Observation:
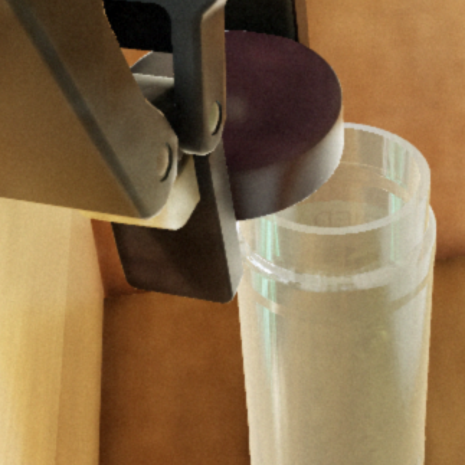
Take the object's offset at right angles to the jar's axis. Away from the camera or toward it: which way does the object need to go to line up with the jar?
toward
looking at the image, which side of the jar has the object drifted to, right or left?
left
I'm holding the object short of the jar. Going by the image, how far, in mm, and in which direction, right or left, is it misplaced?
19.7 mm, left
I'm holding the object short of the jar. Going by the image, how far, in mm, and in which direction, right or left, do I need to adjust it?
19.7 mm, right
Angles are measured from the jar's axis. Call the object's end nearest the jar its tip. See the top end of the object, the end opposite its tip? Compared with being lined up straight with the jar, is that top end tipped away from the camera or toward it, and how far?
Toward the camera, 7 degrees.
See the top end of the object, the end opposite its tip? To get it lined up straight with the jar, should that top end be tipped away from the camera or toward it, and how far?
Away from the camera, 7 degrees.
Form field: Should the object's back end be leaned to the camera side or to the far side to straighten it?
The back end should be leaned 7° to the far side.
